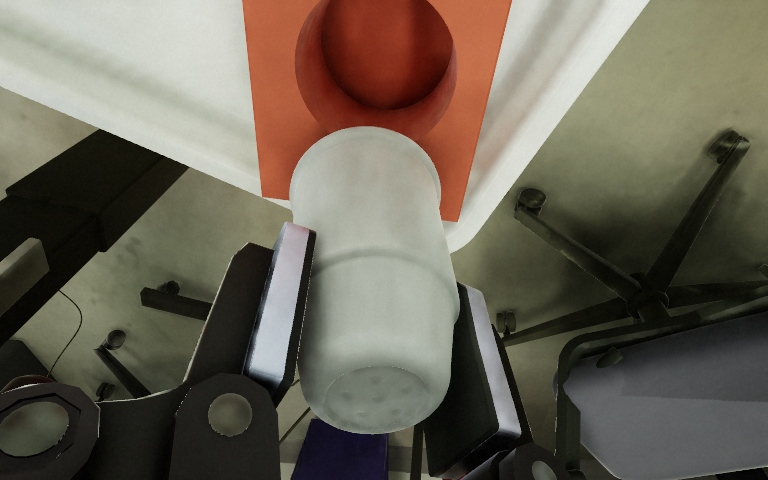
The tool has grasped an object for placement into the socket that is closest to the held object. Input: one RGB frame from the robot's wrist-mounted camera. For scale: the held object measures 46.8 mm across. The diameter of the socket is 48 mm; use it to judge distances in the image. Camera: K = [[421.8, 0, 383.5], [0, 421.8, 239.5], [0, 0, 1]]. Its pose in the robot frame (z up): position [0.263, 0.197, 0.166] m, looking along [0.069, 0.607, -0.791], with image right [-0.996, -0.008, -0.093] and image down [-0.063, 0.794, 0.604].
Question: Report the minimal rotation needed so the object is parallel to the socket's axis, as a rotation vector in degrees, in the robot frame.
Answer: [-2, 9, 0]
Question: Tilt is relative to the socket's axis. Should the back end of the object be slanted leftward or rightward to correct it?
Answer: It should be slanted leftward.
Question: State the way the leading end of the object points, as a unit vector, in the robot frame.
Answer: [0.15, 0.03, -0.99]
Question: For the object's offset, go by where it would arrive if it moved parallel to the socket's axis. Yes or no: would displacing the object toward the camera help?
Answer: Yes
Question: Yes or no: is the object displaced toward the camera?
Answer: No
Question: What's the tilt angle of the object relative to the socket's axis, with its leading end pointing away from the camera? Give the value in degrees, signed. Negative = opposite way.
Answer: 4
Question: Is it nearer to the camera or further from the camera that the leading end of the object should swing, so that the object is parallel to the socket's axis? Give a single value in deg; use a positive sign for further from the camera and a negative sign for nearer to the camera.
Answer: -4
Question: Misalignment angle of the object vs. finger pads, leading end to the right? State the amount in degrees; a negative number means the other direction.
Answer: 0
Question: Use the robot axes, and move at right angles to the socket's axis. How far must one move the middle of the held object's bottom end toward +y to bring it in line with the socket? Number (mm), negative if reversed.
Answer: -33.1
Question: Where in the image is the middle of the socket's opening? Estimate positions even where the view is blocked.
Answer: (375, 74)
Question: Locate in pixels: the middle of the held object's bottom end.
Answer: (365, 197)
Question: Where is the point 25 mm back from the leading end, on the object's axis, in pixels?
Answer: (368, 243)
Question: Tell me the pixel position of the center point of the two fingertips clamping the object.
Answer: (371, 277)
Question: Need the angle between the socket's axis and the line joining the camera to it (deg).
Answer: 17
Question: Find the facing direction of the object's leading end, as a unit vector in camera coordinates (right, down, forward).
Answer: [-0.06, -0.58, 0.81]
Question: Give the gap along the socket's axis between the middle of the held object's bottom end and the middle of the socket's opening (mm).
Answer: 14.8
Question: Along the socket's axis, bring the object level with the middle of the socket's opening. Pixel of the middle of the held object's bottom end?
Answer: (371, 174)
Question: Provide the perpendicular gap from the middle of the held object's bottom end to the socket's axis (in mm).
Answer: 33.1
